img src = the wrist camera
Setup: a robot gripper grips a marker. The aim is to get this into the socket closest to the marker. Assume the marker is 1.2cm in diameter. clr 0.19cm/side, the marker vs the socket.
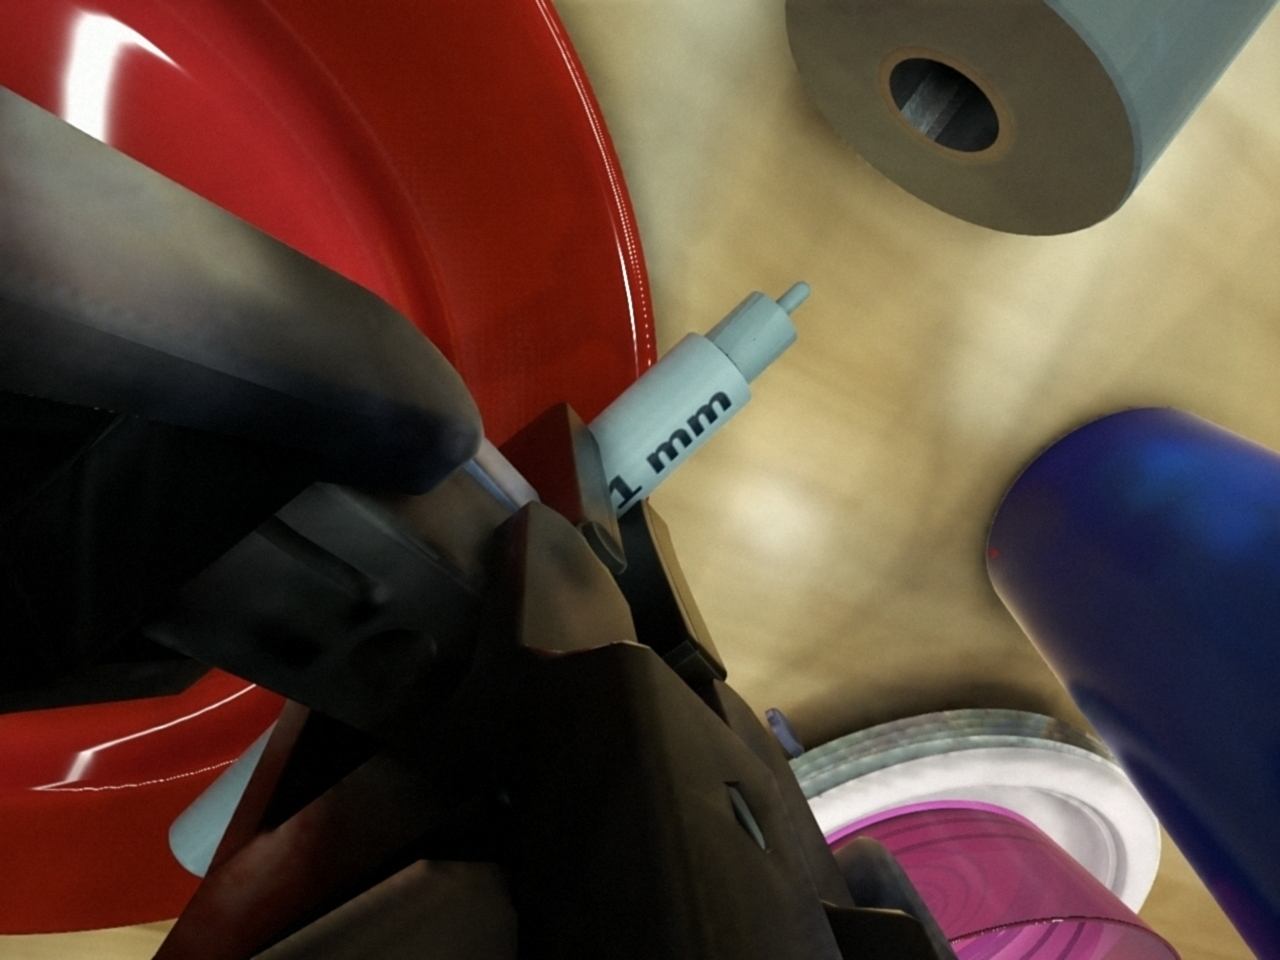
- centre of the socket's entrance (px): (942, 107)
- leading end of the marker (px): (807, 284)
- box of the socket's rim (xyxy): [889, 58, 999, 152]
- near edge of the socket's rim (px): (966, 75)
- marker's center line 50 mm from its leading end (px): (530, 542)
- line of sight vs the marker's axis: 66°
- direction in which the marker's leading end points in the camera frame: [0.73, -0.68, 0.11]

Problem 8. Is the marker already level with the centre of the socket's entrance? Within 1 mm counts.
no
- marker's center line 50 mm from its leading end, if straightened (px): (581, 582)

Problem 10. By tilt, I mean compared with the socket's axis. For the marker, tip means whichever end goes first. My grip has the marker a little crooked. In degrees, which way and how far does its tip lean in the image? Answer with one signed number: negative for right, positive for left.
-10°

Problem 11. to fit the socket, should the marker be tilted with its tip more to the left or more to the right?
left

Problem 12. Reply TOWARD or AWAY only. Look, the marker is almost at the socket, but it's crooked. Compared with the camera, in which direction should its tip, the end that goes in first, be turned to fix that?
TOWARD

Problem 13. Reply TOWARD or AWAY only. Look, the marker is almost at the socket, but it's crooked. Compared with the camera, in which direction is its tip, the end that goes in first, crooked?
AWAY

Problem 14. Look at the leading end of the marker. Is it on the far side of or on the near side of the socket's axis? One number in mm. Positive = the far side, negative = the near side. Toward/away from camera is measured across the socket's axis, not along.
5.8

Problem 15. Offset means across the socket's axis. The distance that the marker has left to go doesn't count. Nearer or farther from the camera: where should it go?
nearer
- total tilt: 12°
